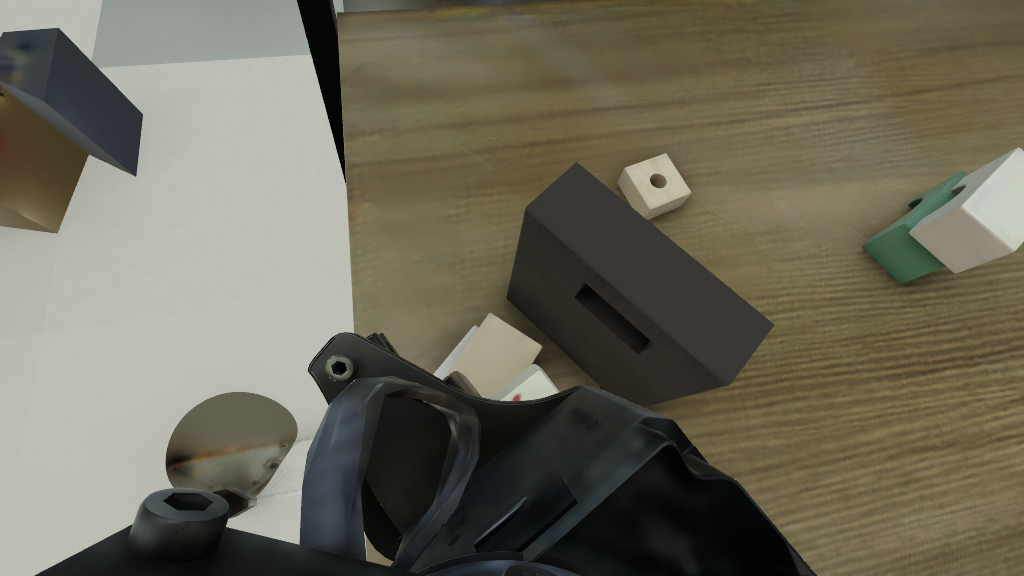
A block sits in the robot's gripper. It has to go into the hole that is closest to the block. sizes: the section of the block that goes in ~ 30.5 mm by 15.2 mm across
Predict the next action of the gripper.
Tilt the block's tail end 7° right and 11° towards the camera, pivoting on its leading end. Turn it 11° counterclockwise, as seen from its tail end. Move the block 6.2 mm left and 4.8 mm away from the camera. Then slide it straight in.
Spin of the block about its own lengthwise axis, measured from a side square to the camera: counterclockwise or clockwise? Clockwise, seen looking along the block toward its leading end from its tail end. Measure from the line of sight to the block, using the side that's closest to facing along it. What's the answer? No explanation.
clockwise
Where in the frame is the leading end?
(565, 398)
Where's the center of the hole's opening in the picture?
(612, 319)
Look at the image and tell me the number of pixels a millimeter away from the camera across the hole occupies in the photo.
1.1
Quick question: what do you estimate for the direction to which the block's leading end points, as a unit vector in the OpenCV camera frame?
[0.77, -0.63, 0.10]
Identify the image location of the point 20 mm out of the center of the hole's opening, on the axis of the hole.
(576, 358)
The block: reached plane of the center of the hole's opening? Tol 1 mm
no
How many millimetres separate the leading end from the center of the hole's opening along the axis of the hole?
34.4 mm
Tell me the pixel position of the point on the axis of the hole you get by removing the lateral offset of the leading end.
(549, 387)
